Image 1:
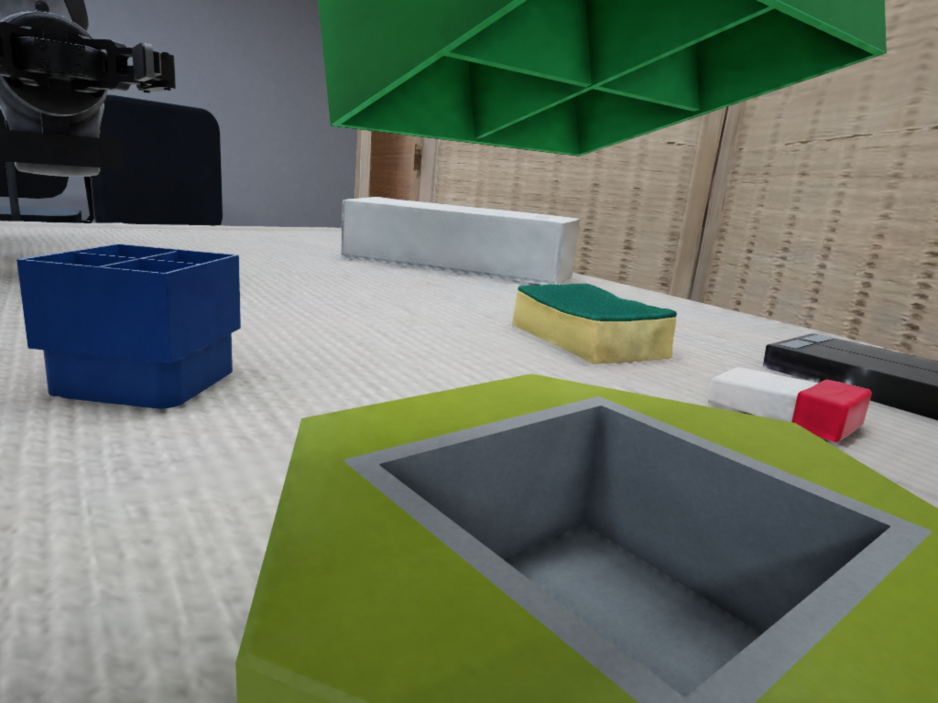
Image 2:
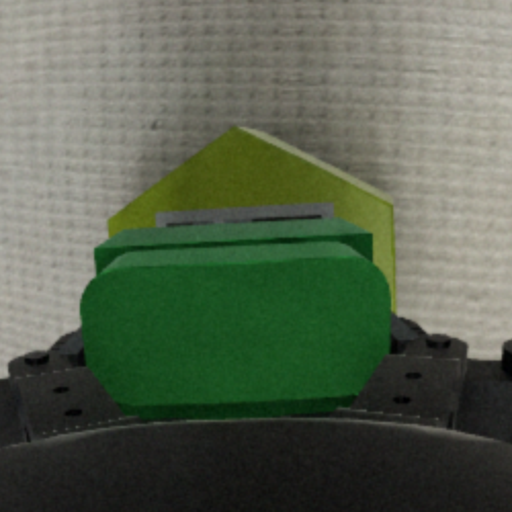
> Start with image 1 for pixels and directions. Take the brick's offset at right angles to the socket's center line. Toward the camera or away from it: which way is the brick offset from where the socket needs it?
Away
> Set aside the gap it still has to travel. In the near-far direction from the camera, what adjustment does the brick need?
Move it nearer the camera.
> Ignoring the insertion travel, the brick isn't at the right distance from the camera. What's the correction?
Bring it closer to the camera.
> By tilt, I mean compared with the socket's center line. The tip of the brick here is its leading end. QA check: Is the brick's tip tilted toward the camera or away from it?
The tip is tilted 9.8° toward the camera.
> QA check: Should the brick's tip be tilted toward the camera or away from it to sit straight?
The tip should be tilted 9.8° away from the camera.
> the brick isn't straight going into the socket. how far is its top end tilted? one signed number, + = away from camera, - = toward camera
+9.8°
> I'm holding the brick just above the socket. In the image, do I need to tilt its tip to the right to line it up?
No
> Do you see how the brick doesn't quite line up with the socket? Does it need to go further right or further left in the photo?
It needs to go further right.
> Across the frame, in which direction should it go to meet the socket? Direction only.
right
